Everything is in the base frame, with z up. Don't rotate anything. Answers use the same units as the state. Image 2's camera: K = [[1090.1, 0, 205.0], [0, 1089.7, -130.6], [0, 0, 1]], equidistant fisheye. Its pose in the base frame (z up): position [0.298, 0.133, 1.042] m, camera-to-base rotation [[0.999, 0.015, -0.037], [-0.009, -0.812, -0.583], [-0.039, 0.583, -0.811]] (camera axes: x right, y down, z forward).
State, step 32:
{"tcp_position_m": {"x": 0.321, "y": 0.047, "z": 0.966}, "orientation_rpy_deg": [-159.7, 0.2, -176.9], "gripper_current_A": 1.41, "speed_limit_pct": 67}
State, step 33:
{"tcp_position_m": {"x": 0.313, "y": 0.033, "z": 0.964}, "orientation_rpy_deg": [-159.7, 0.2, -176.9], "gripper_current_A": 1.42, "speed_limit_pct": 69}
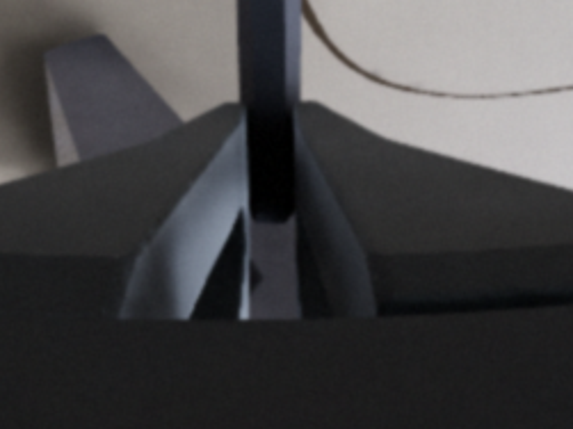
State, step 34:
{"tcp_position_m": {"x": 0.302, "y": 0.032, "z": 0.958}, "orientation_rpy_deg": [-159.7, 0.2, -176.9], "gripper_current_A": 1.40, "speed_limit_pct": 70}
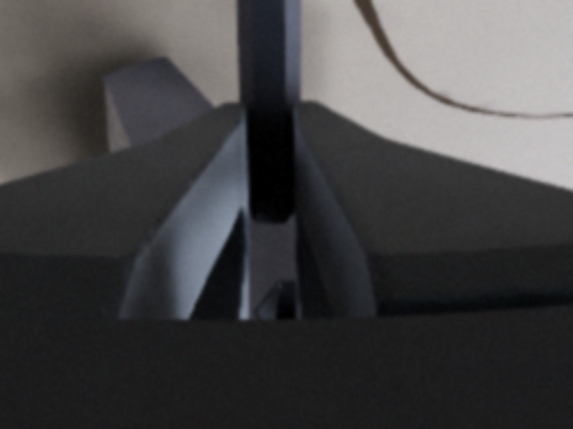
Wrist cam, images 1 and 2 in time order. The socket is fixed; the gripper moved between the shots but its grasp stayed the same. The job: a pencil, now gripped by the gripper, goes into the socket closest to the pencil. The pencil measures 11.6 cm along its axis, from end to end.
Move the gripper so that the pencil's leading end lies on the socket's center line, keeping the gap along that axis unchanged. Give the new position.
{"x": 0.307, "y": 0.032, "z": 0.962}

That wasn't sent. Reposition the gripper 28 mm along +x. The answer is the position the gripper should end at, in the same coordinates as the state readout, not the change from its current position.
{"x": 0.330, "y": 0.032, "z": 0.958}

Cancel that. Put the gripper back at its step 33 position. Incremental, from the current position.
{"x": 0.011, "y": 0.001, "z": 0.006}
